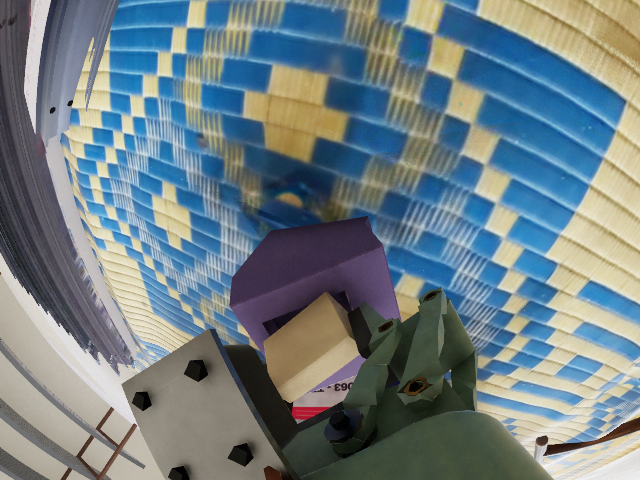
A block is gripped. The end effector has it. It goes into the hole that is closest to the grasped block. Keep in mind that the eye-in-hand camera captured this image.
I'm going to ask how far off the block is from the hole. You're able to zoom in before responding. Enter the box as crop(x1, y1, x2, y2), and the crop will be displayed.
crop(220, 240, 420, 440)
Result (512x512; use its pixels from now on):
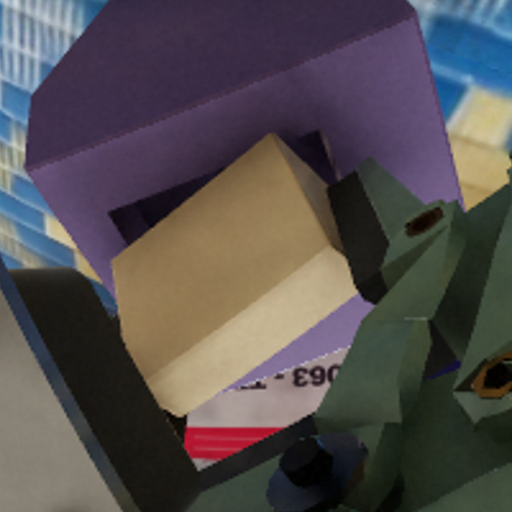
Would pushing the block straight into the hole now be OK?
No. Swing the block's rear end 3° left and 3° away from the camera, pivoting on its leading end. Roll it 19° clockwise, as seen from its rear end. Then guide it straight in.
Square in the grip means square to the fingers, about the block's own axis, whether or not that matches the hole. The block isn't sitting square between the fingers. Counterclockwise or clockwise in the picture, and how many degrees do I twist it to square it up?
Clockwise, 7°
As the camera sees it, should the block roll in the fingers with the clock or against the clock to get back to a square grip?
with the clock
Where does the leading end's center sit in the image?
[255, 254]
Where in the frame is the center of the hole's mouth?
[251, 246]
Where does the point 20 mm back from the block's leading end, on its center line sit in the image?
[277, 311]
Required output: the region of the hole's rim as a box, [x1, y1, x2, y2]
[106, 127, 376, 341]
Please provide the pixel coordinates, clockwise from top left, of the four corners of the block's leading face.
[109, 261], [272, 130], [388, 242], [241, 352]
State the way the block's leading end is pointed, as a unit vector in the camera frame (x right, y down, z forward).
[-0.24, -0.36, 0.90]
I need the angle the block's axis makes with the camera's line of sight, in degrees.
42°
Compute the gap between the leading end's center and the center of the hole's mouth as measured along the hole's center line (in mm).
2.8 mm
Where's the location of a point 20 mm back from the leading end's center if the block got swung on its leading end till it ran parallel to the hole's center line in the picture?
[273, 316]
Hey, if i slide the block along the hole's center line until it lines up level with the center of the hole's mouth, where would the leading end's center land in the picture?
[253, 246]
